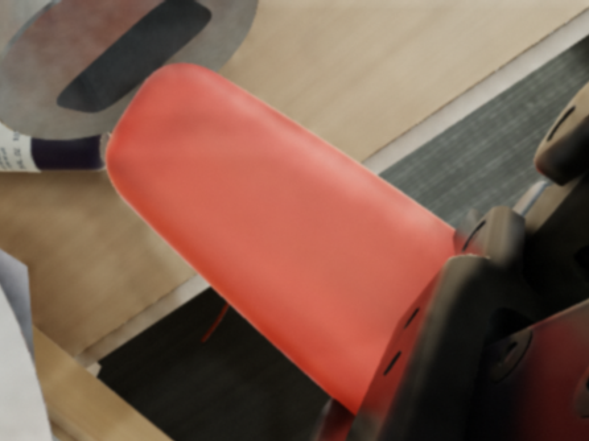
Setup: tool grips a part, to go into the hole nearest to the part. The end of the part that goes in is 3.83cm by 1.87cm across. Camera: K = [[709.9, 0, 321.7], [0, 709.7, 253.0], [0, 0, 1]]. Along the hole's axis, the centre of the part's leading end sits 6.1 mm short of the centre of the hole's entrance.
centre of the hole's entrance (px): (134, 58)
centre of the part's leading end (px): (137, 109)
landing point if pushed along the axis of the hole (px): (125, 88)
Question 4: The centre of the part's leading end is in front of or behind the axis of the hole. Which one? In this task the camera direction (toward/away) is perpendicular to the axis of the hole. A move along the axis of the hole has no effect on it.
behind
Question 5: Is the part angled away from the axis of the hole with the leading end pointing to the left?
yes
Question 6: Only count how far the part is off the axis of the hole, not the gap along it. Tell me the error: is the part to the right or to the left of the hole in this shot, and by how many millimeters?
To the left, 5.1 millimeters
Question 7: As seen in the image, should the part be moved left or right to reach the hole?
Right
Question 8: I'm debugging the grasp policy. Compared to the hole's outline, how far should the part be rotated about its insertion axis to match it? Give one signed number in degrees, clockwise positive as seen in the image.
-6°
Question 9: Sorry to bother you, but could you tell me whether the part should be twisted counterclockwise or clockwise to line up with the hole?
Counterclockwise
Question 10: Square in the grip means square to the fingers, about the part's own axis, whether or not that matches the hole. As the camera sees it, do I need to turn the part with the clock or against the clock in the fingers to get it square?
against
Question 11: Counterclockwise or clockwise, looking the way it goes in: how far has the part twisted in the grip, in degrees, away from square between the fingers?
clockwise, 5 degrees
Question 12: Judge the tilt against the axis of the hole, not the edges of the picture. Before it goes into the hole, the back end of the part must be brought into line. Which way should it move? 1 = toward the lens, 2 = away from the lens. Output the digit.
2
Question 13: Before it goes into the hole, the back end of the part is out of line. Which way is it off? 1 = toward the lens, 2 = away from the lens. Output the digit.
1
